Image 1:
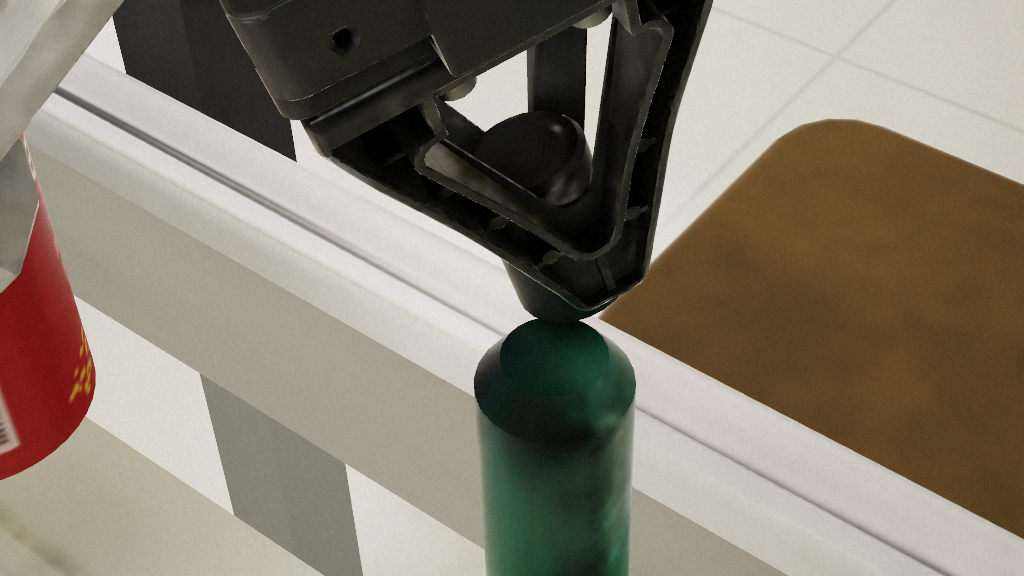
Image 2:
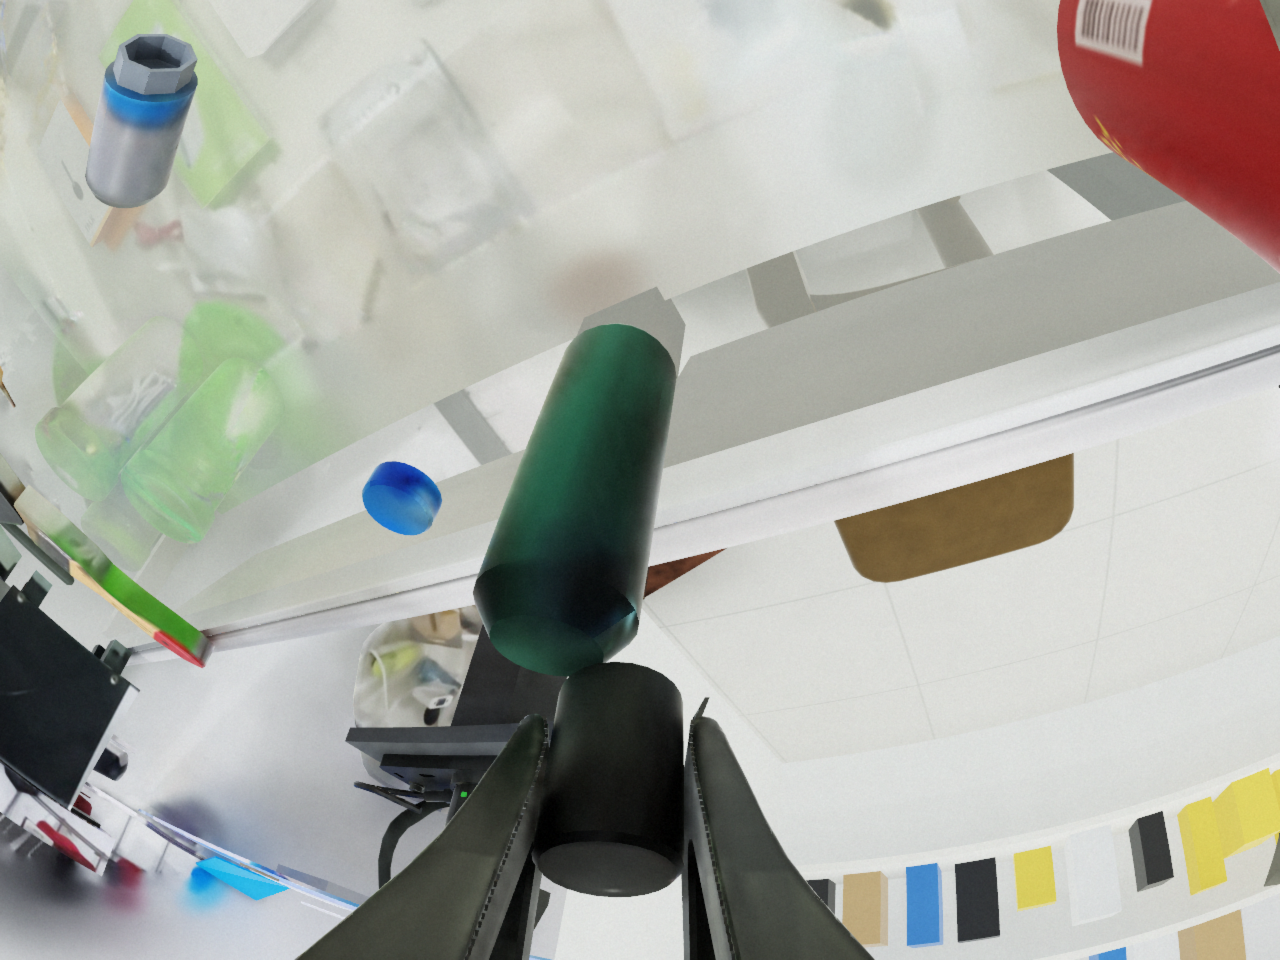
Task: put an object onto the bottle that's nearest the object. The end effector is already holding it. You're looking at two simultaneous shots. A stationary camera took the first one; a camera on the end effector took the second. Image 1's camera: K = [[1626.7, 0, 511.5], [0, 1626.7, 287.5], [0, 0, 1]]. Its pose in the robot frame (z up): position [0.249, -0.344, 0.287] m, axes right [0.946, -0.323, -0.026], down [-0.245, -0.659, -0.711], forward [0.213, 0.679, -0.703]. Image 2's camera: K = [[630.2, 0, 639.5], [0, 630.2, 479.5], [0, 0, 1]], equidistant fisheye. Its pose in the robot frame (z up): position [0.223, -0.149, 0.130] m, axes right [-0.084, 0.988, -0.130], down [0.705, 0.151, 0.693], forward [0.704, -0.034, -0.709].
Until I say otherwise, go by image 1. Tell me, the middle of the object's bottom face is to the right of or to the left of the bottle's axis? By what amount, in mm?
3.5 mm right
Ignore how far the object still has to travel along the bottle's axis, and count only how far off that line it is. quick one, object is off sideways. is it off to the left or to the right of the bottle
to the right
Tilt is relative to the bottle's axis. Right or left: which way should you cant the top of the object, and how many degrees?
Right, 16 degrees
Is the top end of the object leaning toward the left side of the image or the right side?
Left side
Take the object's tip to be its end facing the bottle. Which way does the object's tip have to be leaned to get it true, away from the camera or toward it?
Toward
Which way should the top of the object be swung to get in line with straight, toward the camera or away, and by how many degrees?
Away from the camera, 2°
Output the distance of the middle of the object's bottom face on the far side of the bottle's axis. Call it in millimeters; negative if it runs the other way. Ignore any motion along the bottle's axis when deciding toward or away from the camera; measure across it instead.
15.4
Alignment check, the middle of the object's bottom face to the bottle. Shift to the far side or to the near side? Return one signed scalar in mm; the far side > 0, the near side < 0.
-15.4
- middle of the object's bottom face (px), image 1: (573, 277)
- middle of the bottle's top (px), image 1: (554, 355)
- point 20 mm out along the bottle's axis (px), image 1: (553, 272)
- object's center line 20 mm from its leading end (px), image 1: (542, 199)
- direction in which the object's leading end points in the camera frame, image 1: [0.29, 0.66, 0.69]
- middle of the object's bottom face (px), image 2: (620, 704)
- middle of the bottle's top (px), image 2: (545, 648)
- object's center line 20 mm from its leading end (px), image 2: (612, 804)
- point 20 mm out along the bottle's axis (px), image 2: (517, 761)
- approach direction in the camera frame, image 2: [0.13, -0.69, 0.71]
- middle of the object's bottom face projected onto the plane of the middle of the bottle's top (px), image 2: (623, 685)
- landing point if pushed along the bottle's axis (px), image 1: (573, 292)
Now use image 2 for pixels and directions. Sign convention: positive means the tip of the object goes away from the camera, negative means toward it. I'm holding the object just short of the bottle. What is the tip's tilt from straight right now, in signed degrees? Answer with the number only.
15
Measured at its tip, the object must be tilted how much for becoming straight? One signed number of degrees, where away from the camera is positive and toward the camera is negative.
-15°
